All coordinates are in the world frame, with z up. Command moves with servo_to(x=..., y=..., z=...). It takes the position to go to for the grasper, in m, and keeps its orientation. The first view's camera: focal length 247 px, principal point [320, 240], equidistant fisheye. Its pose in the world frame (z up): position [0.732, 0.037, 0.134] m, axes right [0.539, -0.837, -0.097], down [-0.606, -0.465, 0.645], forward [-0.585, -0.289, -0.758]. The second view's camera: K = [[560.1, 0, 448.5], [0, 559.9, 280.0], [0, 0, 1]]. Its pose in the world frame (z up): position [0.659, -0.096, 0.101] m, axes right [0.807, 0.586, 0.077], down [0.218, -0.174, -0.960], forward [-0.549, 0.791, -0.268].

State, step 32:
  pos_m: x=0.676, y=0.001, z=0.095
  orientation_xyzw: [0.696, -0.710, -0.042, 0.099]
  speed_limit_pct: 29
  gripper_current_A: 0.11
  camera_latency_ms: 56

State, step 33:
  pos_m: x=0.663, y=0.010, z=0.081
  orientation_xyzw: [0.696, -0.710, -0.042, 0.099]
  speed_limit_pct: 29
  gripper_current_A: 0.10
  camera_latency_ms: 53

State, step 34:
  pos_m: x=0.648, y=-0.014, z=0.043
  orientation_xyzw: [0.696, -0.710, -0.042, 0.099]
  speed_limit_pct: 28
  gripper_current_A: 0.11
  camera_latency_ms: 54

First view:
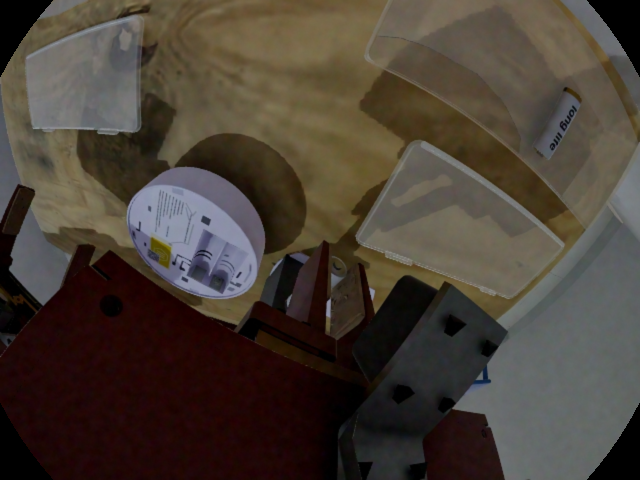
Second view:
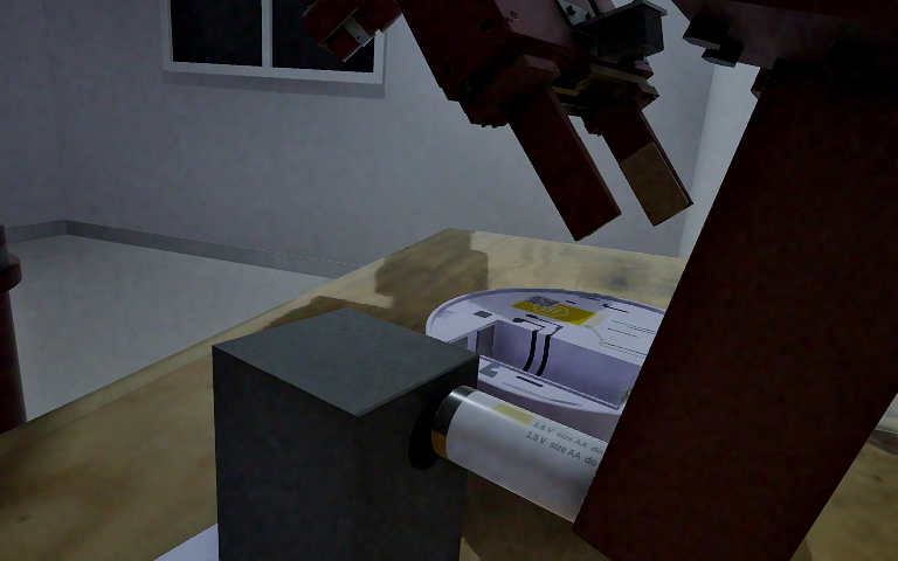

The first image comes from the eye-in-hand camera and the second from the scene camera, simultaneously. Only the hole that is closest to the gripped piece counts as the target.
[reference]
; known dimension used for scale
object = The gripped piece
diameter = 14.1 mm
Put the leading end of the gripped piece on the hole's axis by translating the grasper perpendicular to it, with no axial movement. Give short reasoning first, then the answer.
Now at x=0.648, y=-0.014, z=0.043
Move by x=0.000, y=-0.002, z=-0.004
x: 0.648 + 0.000 = 0.648
y: -0.014 - 0.002 = -0.016
z: 0.043 - 0.004 = 0.039
Answer: servo_to(x=0.648, y=-0.016, z=0.039)
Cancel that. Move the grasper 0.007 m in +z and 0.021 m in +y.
servo_to(x=0.648, y=0.007, z=0.050)
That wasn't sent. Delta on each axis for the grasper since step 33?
x=-0.015, y=-0.024, z=-0.038
